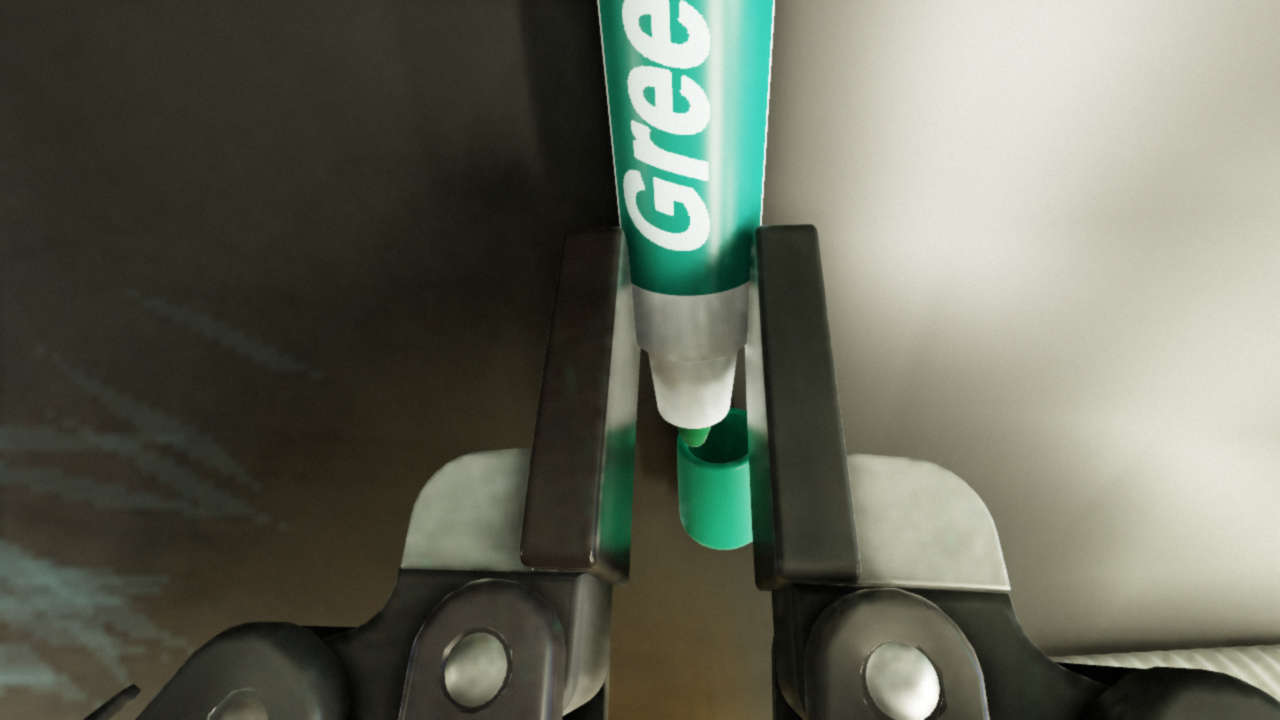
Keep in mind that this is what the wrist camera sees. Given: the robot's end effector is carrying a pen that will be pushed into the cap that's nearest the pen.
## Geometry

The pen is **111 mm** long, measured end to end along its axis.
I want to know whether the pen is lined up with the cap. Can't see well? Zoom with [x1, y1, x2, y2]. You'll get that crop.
[390, 200, 900, 710]
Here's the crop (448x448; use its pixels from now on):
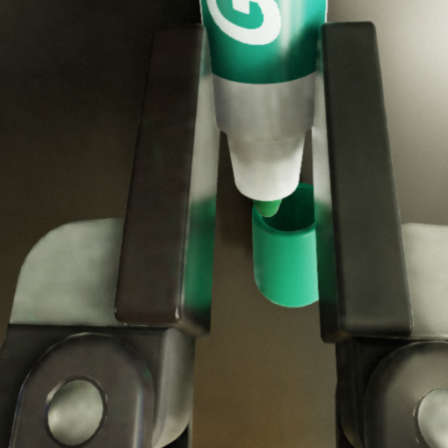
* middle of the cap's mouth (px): (290, 207)
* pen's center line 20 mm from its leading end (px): (265, 118)
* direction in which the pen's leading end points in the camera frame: [0.07, 0.84, 0.55]
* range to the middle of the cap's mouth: 10.1 cm
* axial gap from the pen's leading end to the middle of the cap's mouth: 8.4 mm
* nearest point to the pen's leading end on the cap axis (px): (286, 178)
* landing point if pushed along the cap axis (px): (272, 241)

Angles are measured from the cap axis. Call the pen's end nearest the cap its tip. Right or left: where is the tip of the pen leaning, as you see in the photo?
left

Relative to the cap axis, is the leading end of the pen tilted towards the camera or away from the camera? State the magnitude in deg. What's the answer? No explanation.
4° towards

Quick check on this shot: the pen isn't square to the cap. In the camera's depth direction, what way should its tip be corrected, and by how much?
Away from the camera, 4°

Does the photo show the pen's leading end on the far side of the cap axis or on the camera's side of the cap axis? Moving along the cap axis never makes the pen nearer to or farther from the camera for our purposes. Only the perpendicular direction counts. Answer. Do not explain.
camera's side

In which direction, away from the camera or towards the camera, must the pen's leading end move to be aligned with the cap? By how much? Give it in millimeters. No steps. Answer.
8.4 mm away
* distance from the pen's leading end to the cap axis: 9.6 mm
